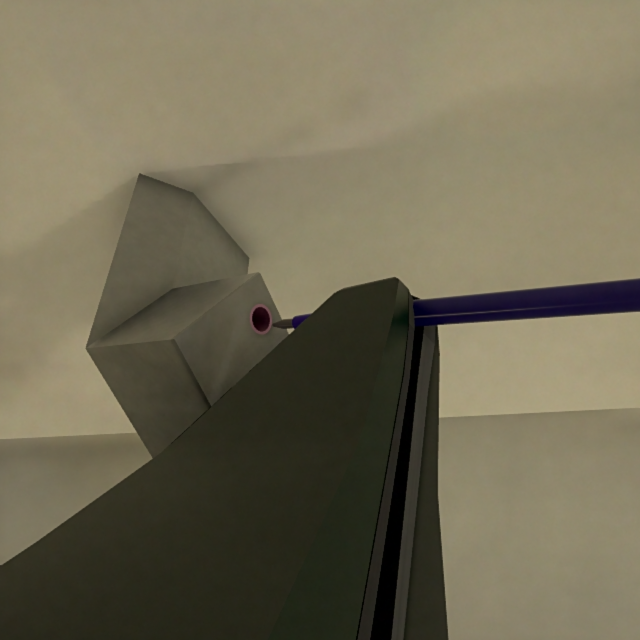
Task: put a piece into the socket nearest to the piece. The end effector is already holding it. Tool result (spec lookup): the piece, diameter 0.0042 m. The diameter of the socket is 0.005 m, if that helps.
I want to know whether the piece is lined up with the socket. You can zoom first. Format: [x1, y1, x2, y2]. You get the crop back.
[170, 270, 320, 420]
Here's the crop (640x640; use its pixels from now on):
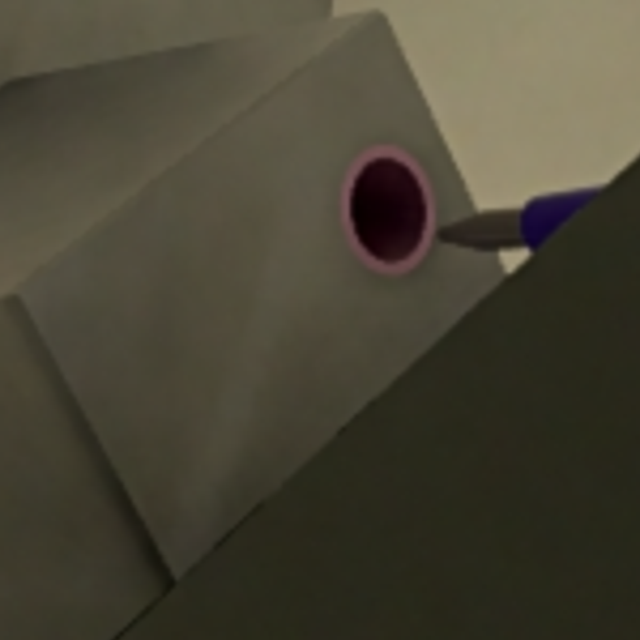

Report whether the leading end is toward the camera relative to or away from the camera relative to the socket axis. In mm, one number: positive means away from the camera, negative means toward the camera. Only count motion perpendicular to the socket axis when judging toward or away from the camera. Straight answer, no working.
-6

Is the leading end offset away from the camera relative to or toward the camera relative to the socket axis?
toward

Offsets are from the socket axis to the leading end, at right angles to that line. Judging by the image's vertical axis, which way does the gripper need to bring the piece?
Up

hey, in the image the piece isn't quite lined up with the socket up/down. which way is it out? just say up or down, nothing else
down

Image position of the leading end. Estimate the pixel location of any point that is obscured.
x=442, y=234

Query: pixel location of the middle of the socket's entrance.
x=388, y=210

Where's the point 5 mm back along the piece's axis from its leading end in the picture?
x=531, y=227

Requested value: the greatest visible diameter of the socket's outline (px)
108 px

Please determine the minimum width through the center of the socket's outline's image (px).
76 px

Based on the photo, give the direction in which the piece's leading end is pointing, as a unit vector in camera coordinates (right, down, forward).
[-0.79, 0.07, 0.62]

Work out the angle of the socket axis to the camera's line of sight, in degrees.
45°

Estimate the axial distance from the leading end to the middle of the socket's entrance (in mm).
10 mm

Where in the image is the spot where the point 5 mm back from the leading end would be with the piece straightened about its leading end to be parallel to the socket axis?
x=528, y=224

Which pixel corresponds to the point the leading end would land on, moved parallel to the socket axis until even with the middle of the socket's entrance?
x=290, y=251
